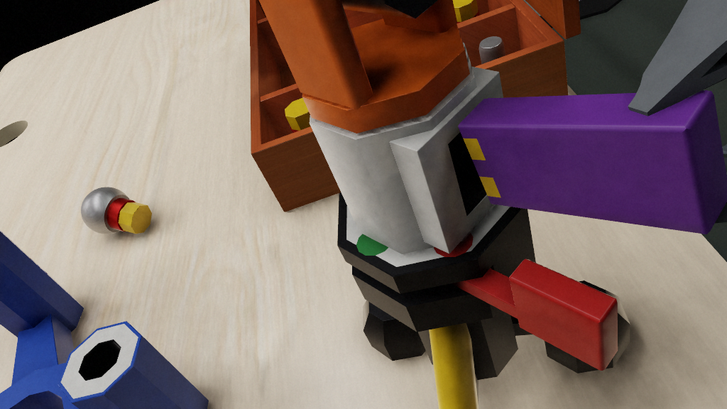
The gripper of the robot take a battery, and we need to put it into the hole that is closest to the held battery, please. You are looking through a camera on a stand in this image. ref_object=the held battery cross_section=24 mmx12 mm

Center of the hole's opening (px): (473, 166)
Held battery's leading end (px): (486, 152)
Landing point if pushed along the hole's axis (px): (470, 147)
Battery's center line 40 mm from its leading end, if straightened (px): (656, 205)
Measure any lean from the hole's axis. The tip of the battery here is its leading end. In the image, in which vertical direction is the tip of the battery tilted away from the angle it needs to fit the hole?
Down
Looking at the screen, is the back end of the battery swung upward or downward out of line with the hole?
upward
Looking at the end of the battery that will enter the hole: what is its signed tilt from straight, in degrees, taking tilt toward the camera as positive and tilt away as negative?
-8°
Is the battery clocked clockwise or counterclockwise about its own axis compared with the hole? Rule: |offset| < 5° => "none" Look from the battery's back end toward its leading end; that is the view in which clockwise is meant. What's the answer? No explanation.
none
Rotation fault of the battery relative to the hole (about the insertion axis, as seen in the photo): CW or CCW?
CW
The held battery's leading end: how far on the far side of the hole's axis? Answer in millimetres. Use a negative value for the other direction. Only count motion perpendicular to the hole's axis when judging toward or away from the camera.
-4.5
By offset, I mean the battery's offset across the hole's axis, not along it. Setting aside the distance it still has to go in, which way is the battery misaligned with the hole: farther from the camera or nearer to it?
Nearer
